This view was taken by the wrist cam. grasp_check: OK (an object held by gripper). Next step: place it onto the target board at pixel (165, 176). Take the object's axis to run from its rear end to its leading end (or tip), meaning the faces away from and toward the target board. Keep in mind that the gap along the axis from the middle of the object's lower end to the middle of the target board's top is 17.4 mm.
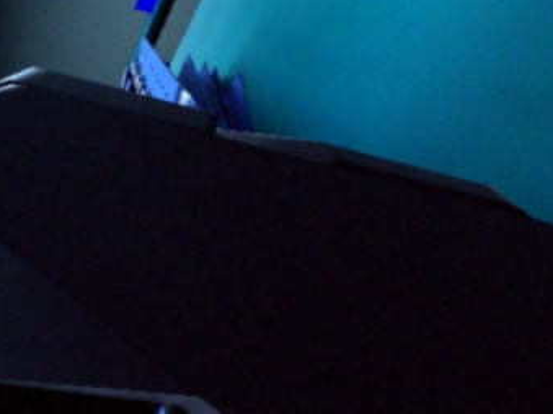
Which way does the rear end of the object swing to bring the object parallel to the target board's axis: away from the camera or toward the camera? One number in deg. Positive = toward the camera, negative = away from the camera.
-1
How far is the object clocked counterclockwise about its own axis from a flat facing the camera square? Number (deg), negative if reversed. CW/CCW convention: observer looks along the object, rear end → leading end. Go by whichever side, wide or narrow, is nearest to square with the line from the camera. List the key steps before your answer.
Across its leading end, its midline runs from (122, 226) to (162, 59)
Square to the camera, that would run from (125, 242) to (155, 59)
So it's rolled about 23° clockwise
Final answer: -23
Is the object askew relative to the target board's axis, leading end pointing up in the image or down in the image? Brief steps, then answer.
Leading end at (141, 147)
10 mm back along its center line: (123, 145)
If it were straight, that would be at (124, 142)
The difference has a component of 3.3 px down in the image
At about 1.83 px/mm, that's 3.3 / 1.83 = 1.8 mm
Its rear end leans asin(1.8 / 10) = 10° that way, so its leading end points up in the image
Final answer: Up
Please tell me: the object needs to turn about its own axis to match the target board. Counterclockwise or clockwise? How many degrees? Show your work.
Across its leading end, its midline runs from (122, 226) to (162, 59)
Matched to the target board, that would run from (122, 221) to (163, 60)
So it's rolled about 5° counterclockwise
Final answer: 5 degrees clockwise
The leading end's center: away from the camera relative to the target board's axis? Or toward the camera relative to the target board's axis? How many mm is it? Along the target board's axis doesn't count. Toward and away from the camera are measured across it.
Unclear from this view: somewhere between 1.0 mm toward and 16.0 mm away. A closer look or another angle would help.
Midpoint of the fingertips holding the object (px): (197, 149)
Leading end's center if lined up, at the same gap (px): (136, 166)
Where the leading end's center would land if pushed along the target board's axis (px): (169, 157)
